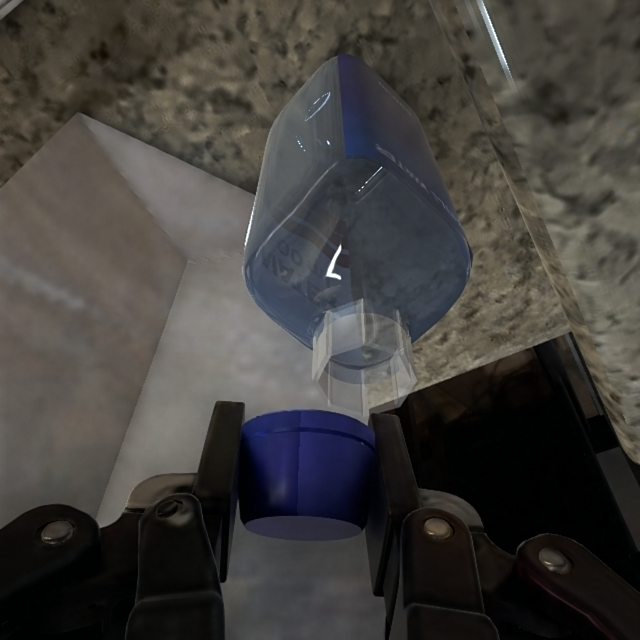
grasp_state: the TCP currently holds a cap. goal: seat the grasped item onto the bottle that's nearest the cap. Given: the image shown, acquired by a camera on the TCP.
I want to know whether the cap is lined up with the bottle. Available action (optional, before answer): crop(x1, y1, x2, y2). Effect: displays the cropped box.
crop(140, 270, 480, 610)
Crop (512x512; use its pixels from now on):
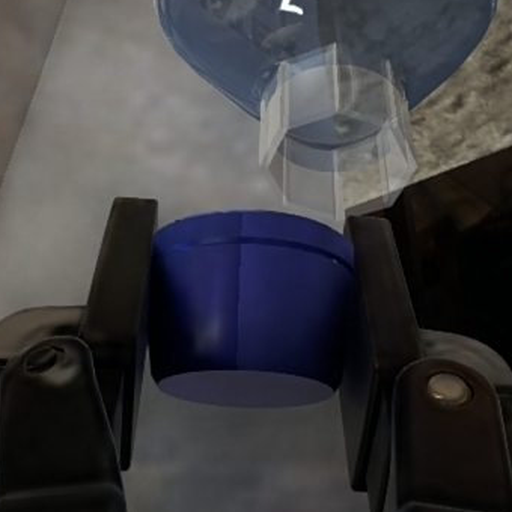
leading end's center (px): (252, 245)
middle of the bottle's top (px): (338, 167)
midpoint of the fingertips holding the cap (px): (247, 260)
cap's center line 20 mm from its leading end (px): (246, 379)
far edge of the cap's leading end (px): (257, 278)
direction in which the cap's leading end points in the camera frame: [0.03, -0.85, 0.52]
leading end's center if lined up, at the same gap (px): (342, 233)
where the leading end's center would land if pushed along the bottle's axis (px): (255, 179)

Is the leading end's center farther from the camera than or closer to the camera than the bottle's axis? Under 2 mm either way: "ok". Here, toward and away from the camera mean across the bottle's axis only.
farther

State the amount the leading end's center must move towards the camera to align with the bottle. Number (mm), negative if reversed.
3

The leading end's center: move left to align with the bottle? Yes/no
no

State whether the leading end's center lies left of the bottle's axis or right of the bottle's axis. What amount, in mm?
left, 14 mm

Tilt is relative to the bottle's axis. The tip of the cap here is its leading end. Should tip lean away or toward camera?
away

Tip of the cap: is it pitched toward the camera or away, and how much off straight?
Toward, 20°

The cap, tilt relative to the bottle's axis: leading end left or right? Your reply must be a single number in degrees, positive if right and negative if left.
1
